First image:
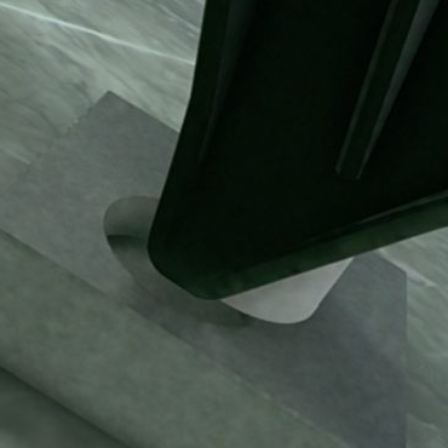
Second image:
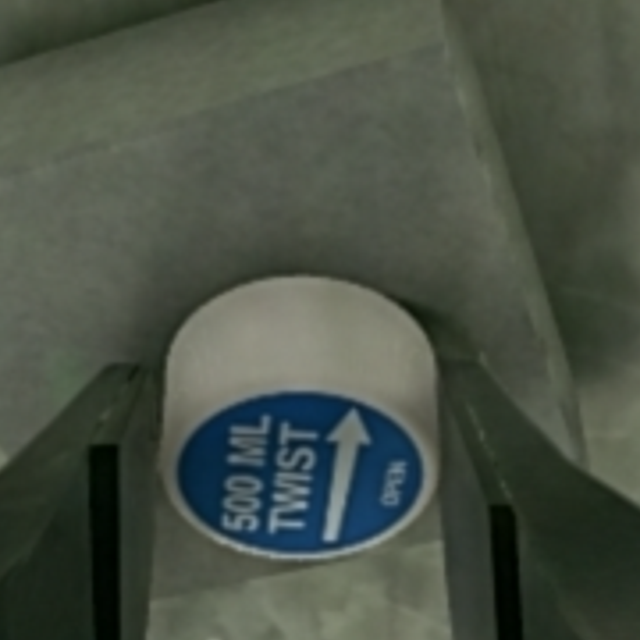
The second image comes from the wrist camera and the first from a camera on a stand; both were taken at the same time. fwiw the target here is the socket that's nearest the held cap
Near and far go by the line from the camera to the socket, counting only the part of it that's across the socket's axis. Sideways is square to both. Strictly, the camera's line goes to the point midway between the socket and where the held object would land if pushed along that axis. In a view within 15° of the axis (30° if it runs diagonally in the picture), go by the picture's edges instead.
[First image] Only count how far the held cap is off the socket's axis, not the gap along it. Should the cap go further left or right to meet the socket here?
left
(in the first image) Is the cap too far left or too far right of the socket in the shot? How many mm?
Right, 6.7 mm
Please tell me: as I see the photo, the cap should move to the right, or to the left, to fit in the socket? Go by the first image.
To the left
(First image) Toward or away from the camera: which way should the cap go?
Toward the camera
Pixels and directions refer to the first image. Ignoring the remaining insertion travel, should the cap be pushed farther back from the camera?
No.
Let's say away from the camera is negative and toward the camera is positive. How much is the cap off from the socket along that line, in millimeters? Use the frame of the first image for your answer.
-4.7 mm
